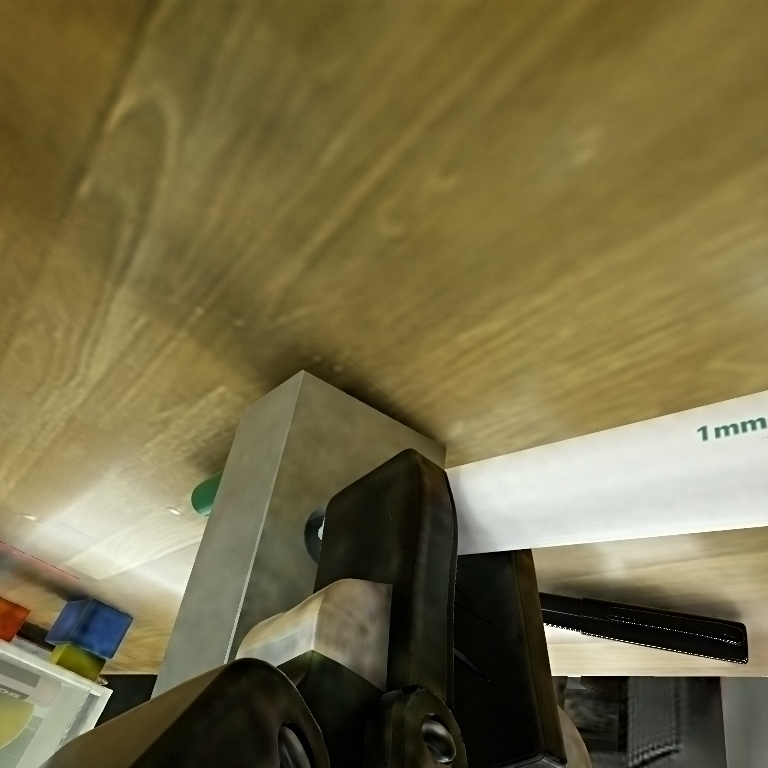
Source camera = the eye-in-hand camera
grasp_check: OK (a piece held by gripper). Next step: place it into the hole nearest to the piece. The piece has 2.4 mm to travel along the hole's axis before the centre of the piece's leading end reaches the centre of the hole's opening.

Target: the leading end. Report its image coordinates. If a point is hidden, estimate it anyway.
(321, 533)

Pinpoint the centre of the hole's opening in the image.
(330, 536)

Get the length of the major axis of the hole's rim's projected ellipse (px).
63

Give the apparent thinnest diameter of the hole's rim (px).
50

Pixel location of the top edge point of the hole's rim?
(322, 506)

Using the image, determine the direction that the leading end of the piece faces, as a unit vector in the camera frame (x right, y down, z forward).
[-0.67, 0.28, 0.69]

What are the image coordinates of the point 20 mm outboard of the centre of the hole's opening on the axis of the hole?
(387, 520)

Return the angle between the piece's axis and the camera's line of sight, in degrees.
36.7

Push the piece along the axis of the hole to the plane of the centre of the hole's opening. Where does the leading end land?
(314, 535)

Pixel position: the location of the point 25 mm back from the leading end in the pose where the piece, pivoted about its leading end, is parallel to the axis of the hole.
(396, 511)

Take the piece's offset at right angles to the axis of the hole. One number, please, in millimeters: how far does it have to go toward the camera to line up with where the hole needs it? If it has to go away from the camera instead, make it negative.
-3.8 mm

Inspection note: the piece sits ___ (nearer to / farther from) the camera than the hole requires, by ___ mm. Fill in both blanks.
Nearer to, 3.8 mm

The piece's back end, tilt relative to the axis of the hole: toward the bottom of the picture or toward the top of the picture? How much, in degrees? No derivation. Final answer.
4.0° down

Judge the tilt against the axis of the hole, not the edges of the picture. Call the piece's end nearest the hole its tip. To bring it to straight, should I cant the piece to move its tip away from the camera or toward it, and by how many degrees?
Tip away from the camera, 1.8°

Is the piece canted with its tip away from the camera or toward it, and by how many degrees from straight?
Tip toward the camera, 1.8°
